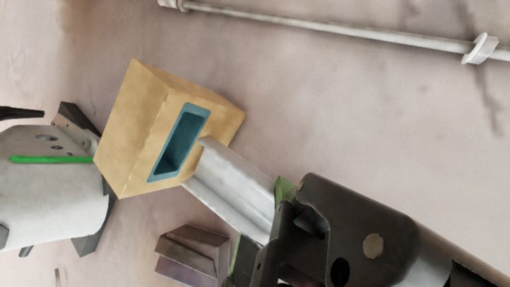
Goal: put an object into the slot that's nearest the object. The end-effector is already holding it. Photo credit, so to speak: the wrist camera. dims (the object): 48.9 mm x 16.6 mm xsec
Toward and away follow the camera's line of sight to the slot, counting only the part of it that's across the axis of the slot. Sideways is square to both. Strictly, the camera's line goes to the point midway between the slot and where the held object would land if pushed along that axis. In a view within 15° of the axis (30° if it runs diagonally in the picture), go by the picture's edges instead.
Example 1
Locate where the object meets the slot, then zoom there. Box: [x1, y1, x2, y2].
[120, 40, 330, 250]
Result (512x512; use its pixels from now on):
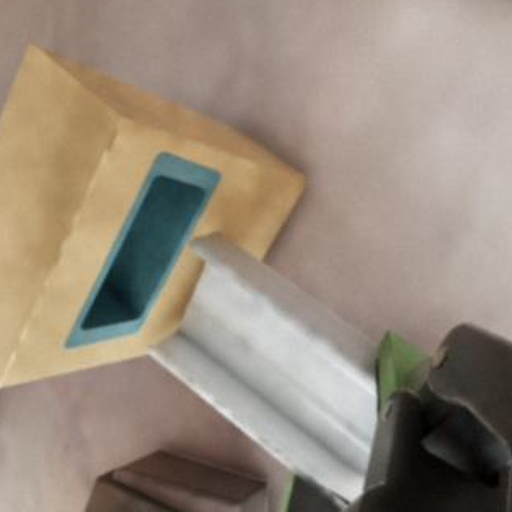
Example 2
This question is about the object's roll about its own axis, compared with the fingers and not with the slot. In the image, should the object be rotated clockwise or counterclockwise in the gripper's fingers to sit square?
clockwise
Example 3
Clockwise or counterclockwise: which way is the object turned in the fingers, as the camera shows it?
counterclockwise
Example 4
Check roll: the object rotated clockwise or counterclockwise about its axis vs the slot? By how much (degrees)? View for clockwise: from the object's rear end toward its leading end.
Counterclockwise, 12 degrees
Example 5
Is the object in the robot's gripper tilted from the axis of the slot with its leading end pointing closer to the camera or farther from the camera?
Closer
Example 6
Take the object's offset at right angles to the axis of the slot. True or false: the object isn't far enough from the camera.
False
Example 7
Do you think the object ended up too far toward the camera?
No
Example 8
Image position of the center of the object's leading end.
(182,291)
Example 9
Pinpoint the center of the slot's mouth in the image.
(146,256)
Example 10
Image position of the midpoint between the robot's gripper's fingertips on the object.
(366,420)
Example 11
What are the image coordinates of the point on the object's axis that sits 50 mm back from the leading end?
(301,382)
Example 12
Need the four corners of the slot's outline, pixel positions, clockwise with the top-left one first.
(155,174), (210,186), (138,321), (78,330)
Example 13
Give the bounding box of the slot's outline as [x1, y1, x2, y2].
[78, 174, 210, 330]
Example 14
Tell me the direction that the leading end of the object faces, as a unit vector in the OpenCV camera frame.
[-0.81, -0.56, 0.18]
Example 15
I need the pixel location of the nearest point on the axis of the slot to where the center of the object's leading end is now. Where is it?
(156,266)
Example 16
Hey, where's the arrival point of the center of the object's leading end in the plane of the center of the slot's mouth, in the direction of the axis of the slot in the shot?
(173,282)
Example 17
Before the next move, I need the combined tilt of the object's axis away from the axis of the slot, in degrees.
12 degrees
